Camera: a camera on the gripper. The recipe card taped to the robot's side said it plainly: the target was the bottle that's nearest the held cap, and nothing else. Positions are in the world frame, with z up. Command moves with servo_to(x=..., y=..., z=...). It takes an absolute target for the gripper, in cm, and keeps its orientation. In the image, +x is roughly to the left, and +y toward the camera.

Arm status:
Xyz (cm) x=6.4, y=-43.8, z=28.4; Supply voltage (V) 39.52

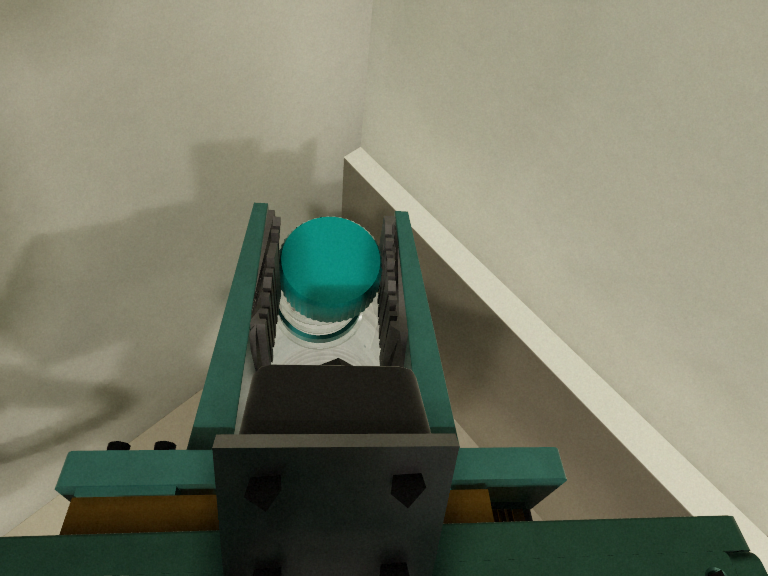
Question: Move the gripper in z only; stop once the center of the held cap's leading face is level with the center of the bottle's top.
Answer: servo_to(x=6.4, y=-43.8, z=27.8)

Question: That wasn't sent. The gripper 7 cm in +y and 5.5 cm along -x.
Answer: servo_to(x=0.9, y=-36.8, z=28.4)
